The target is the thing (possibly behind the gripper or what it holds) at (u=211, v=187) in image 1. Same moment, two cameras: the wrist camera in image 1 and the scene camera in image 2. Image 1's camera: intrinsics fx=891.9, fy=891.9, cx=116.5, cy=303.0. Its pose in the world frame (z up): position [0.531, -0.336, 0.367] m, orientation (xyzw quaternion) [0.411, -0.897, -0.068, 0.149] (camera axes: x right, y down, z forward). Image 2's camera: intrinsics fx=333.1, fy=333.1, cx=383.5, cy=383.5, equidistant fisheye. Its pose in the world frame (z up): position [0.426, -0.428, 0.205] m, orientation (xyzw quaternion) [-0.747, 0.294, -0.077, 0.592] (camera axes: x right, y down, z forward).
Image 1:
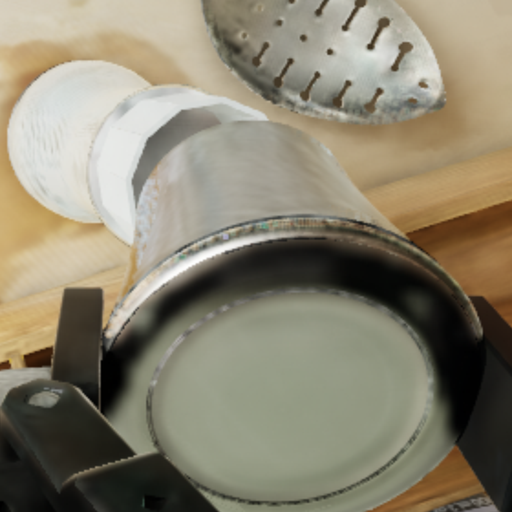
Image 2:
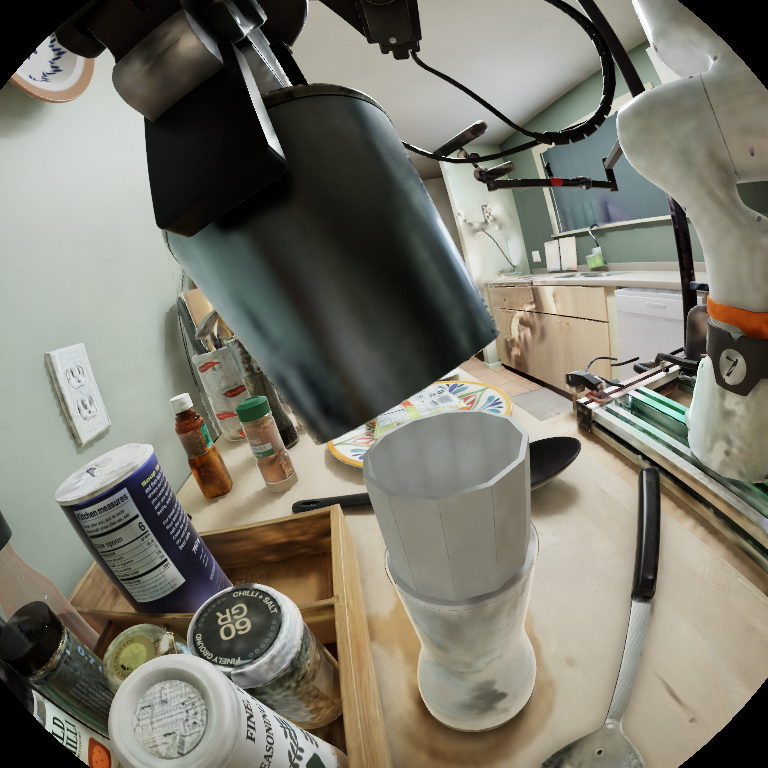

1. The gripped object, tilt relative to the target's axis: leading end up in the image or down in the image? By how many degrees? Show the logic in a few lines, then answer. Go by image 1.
Leading end at (243, 220)
50 mm back along its center line: (277, 361)
If it were straight, that would be at (346, 267)
The difference has a component of 115.0 px down in the image
At about 5.86 px/mm, that's 115.0 / 5.86 = 19.6 mm
Its tail end leans asin(19.6 / 50) = 23° that way, so its leading end points up in the image
Answer: up, 23°
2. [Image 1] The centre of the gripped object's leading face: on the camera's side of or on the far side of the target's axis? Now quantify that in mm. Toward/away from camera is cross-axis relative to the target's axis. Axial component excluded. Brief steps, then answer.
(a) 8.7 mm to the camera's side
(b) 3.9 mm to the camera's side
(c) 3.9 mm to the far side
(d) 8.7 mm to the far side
Image 1: leading end at (243, 220), target at (211, 187)
Image 2: leading end at (407, 387), target at (443, 445)
Let g be the gap along the axis, d the offset away from image 1's camera, and s the offset downward in image 1
s ≈ 4.2 mm
In image 1 it looks 9.2 mm out along the axis: 0.33 g + 0.94 d - 0.03 s = 9.2
In image 2 it looks 14.1 mm out along the axis: 0.87 g - 0.44 d + 0.21 s = 14.1
Solving: g = 17.2 mm, d = 3.9 mm
Answer: c
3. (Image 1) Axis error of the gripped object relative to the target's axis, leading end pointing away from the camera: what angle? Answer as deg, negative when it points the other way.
3
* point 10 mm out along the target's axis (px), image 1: (225, 192)
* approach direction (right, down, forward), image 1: [-0.21, -0.24, 0.95]
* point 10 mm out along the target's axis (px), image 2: (436, 408)
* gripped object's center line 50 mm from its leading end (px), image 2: (298, 214)
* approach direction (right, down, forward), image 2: [0.23, 0.93, 0.29]
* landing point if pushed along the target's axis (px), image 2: (422, 453)
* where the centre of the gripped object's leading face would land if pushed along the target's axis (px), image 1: (218, 209)
